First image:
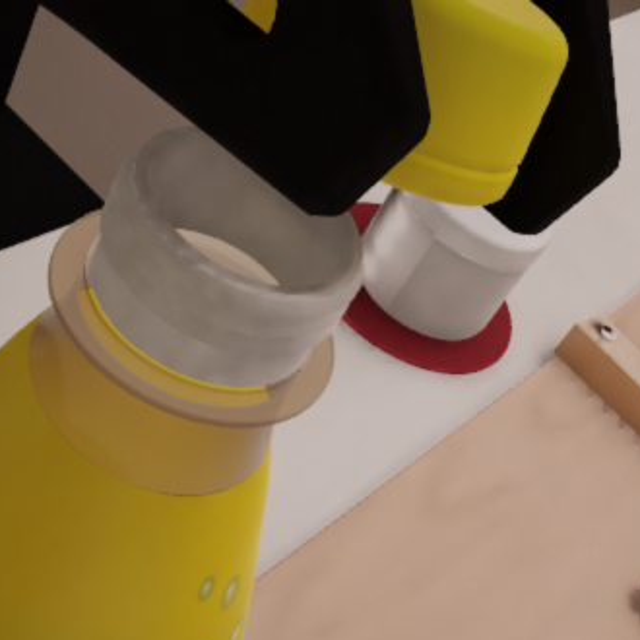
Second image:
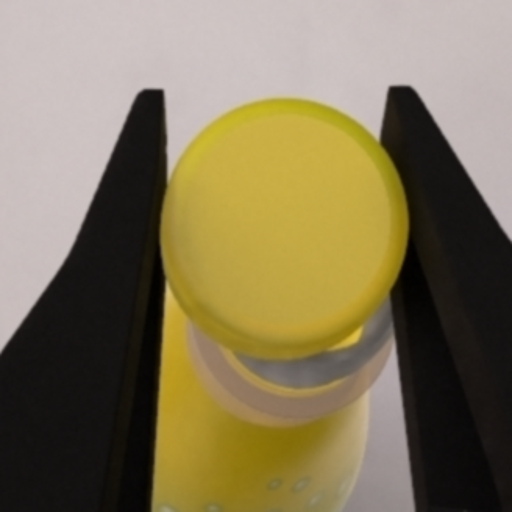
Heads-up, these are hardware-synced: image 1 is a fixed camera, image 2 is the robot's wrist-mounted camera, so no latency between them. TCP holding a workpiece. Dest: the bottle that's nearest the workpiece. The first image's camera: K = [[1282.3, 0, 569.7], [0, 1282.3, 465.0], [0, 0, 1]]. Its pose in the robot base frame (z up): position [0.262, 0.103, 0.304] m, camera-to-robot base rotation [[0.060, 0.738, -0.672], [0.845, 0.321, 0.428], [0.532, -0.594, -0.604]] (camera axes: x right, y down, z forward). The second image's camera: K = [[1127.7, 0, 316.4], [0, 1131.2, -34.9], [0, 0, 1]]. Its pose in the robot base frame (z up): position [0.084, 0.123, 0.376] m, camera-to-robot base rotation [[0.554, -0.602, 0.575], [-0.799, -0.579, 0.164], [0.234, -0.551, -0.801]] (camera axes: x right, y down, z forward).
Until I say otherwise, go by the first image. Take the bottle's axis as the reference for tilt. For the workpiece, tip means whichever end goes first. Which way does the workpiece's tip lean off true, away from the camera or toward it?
Toward
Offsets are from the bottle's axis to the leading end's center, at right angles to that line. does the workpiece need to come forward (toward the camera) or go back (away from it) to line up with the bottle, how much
forward, 5.9 mm
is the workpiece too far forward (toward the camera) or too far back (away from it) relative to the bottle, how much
too far back, 5.9 mm
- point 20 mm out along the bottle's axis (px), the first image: (334, 58)
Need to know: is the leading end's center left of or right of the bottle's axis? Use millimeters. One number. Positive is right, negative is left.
6.0
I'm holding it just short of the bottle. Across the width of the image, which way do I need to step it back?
To the left.
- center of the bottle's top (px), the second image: (318, 273)
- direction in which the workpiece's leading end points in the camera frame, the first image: [-0.48, 0.78, 0.41]
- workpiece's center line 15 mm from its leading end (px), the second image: (285, 220)
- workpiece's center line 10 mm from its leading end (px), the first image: (408, 40)
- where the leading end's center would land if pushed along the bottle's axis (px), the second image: (261, 266)
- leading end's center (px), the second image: (278, 236)
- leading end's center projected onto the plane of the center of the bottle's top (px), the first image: (319, 211)
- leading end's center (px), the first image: (367, 128)
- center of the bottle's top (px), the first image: (253, 209)
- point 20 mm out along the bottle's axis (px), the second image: (354, 221)
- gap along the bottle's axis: 11.9 mm
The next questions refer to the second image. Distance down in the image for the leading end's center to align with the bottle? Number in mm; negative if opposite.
0.3
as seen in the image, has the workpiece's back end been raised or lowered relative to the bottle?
it's been lowered.
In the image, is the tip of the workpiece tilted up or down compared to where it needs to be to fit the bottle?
up
